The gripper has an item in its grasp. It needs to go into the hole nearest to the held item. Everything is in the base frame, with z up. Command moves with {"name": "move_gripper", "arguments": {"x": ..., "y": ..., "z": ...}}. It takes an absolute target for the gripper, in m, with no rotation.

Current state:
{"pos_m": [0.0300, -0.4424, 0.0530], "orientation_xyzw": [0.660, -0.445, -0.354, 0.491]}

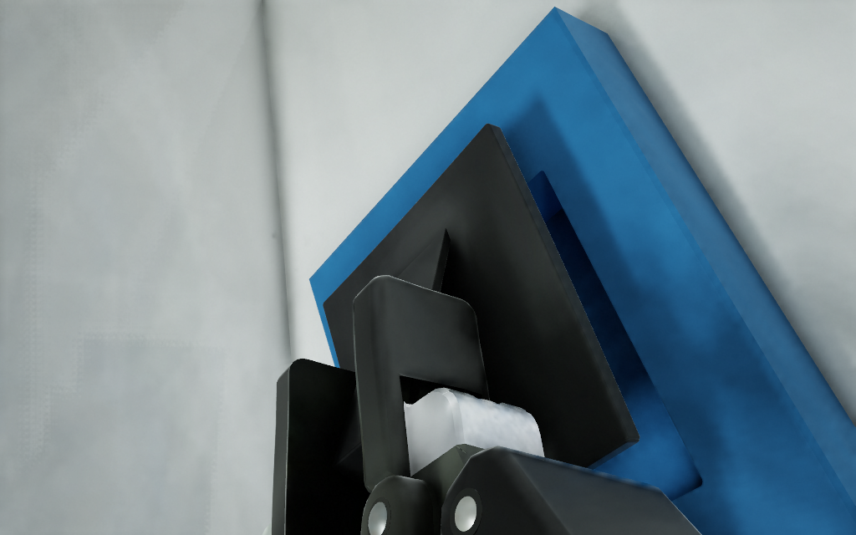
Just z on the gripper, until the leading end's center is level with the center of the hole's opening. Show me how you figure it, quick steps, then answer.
Now at [0.0300, -0.4424, 0.0530]
Move by [0.0000, 0.0000, -0.0125]
x: 0.0300 + 0.0000 = 0.0300
y: -0.4424 + 0.0000 = -0.4424
z: 0.0530 - 0.0125 = 0.0405
Answer: {"name": "move_gripper", "arguments": {"x": 0.0300, "y": -0.4424, "z": 0.0405}}

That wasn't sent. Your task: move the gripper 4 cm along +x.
{"name": "move_gripper", "arguments": {"x": 0.0700, "y": -0.4424, "z": 0.0530}}
